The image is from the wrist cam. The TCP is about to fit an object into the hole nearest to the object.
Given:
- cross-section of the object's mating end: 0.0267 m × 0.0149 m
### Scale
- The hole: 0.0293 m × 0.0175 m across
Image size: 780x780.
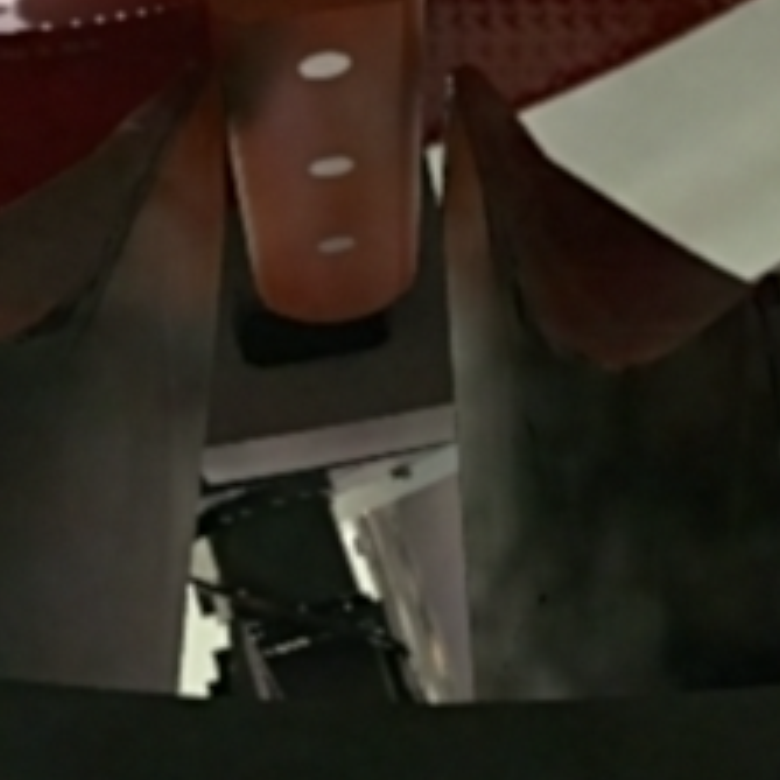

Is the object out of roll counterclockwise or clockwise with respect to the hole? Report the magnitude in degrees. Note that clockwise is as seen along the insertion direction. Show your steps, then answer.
Across its leading end, its midline runs from (301, 285) to (369, 274)
Matched to the hole, that would run from (301, 286) to (369, 273)
So it's rolled about 2° clockwise
=> 2 deg clockwise
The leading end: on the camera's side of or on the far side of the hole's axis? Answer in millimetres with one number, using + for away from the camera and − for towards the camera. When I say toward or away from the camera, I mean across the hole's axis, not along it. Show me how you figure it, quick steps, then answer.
Leading end at (335, 280), hole at (311, 313)
Gap along the axis ≈ 8.8 mm
Pushed straight in, it lands at (336, 293)
Its miss has a component of 17.8 px away from the camera
Scale that way ≈ 5.25 px/mm
Offset = 17.8 / 5.25 = 3.4 mm
=> 3.4
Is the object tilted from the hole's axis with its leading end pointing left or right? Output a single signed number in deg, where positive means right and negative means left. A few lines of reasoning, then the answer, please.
Leading end at (335, 280)
50 mm back along its center line: (327, 178)
If it were straight, that would be at (331, 178)
The difference has a component of 3.4 px left
At about 7.12 px/mm, that's 3.4 / 7.12 = 0.5 mm
Its tail end leans asin(0.5 / 50) = 1° that way, so its leading end points right
=> 1
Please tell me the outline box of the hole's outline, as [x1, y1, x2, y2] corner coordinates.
[228, 259, 394, 367]
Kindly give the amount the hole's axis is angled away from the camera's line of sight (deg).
15
